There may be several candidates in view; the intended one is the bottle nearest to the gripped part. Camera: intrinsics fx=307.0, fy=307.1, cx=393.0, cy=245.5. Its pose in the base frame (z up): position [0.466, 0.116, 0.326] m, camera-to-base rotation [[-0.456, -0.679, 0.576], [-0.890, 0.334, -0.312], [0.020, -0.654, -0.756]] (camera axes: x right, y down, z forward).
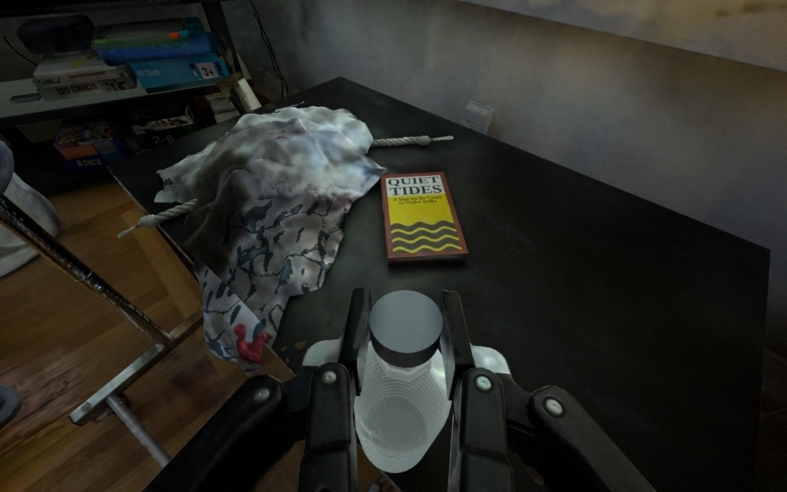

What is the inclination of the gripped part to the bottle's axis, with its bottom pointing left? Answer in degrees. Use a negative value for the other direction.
-2
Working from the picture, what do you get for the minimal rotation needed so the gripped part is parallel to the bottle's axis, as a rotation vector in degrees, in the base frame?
[-2, -6, 0]
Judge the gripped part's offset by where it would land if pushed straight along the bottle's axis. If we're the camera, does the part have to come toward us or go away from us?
toward us
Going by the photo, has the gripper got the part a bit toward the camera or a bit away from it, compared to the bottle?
A bit away from the camera, 3.8 mm.
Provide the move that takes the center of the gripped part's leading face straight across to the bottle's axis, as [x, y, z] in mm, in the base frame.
[-3.2, 2.0, 0.0]
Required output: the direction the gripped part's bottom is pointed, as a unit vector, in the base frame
[-0.11, 0.04, -0.99]
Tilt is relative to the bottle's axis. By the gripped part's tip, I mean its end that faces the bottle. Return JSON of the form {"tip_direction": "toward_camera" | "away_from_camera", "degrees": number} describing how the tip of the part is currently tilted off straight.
{"tip_direction": "toward_camera", "degrees": 6}
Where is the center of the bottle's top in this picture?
[404, 346]
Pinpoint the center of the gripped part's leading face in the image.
[405, 334]
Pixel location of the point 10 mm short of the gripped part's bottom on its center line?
[405, 321]
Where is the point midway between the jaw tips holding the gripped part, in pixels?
[406, 303]
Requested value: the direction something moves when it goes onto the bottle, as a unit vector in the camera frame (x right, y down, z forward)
[-0.02, 0.65, 0.76]
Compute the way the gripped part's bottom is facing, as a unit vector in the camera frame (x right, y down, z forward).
[0.00, 0.73, 0.68]
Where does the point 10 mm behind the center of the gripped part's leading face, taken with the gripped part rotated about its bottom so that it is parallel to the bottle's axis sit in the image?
[406, 323]
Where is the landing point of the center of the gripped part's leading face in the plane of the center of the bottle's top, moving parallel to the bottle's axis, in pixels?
[404, 337]
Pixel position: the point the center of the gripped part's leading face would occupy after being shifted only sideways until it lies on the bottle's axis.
[404, 343]
